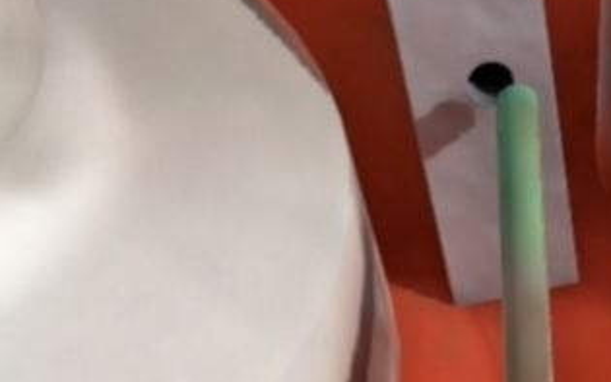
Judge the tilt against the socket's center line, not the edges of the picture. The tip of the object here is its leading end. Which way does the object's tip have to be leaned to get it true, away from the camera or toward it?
Away

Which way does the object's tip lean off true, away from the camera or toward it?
Toward

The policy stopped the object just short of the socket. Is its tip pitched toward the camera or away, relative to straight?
Its tip is pitched toward the camera.

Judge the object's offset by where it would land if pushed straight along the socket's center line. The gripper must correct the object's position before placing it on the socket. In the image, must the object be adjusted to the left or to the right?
To the left

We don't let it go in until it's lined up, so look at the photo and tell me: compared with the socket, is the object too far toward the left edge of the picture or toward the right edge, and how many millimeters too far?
Toward the right edge, 3.4 mm

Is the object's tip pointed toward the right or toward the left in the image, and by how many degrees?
Toward the right, 8°

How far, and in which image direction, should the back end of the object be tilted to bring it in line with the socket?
8° to the right
